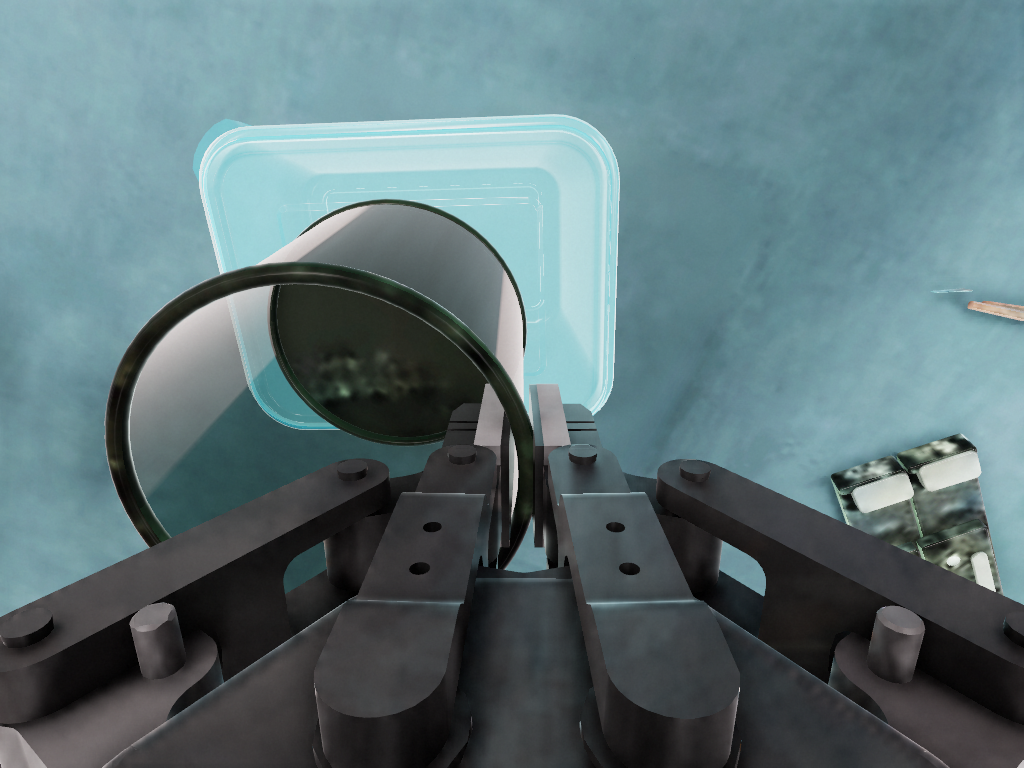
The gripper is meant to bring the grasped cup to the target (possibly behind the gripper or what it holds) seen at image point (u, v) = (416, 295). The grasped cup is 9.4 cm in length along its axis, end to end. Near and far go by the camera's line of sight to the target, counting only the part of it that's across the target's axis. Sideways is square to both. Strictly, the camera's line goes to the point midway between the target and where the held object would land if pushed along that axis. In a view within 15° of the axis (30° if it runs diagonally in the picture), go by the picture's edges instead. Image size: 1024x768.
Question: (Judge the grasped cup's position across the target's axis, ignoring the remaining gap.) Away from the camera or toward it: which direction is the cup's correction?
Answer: Toward the camera.
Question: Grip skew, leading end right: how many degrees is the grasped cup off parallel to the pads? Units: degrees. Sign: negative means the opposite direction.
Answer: 0.6
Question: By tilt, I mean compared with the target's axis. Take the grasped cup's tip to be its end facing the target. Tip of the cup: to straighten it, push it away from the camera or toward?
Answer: Toward
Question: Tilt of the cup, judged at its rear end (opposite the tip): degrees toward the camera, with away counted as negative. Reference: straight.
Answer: 4.1°
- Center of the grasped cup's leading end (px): (398, 329)
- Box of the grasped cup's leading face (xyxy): [270, 199, 525, 440]
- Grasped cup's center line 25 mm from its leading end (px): (384, 356)
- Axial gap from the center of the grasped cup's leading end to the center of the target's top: 21.8 mm
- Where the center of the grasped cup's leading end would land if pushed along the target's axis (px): (411, 306)
